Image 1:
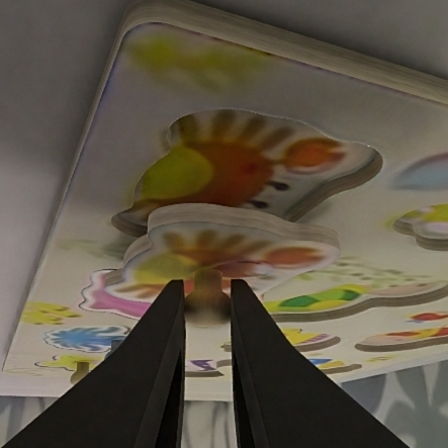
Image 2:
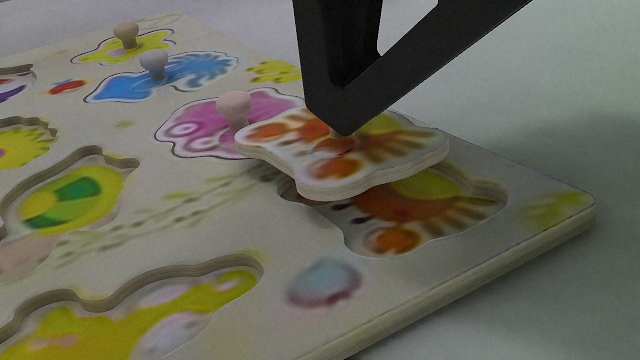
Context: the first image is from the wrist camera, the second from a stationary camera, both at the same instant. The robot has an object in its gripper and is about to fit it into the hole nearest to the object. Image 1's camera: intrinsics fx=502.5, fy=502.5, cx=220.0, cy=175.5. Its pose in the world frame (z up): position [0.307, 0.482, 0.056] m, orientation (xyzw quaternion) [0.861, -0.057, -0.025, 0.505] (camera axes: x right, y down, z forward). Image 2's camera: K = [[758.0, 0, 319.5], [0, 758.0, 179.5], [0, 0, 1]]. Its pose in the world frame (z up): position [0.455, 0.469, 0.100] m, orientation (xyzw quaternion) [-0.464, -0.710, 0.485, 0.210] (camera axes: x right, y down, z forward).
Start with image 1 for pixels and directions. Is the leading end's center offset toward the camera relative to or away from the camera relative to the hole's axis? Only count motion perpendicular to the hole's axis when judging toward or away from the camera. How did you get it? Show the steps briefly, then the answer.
Image 1: leading end at (213,260), hole at (235,198)
Image 2: leading end at (336,147), hole at (384,191)
Let g be the gap along the axis, d the offset away from image 1's camera, and s the offset to the right in image 1
s ≈ -5.4 mm
In image 1 it looks 14.8 mm out along the axis: 0.89 g + 0.45 d + 0.01 s = 14.8
In image 2 it looks -11.6 mm across the axis (right is positive): -0.82 d - 0.57 s = -11.6
Solving: g = 7.6 mm, d = 17.9 mm
Answer: away
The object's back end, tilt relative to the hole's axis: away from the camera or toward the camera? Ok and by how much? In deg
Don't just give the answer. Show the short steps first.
If it were straight, the object would be seen about 70° from end-on
It's seen about 70° from end-on
Its back end leans 70 - 70 = 0°
Answer: 0°
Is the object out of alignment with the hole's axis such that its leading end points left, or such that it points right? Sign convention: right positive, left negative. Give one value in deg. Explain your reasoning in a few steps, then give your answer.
Leading end at (213,260)
10 mm back along its center line: (213,302)
If it were straight, that would be at (213,302)
The difference has a component of 0.5 px left
At about 4.33 px/mm, that's 0.5 / 4.33 = 0.1 mm
Its back end leans asin(0.1 / 10) = 1° that way, so its leading end points right
Answer: 1
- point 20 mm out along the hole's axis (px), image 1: (238,288)
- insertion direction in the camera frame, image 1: [-0.01, -0.87, 0.49]
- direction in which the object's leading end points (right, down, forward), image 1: [0.00, -0.87, 0.49]
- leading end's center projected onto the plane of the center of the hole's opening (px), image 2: (340,172)
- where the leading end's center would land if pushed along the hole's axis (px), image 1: (213,230)
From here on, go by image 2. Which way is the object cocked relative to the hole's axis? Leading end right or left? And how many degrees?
0°
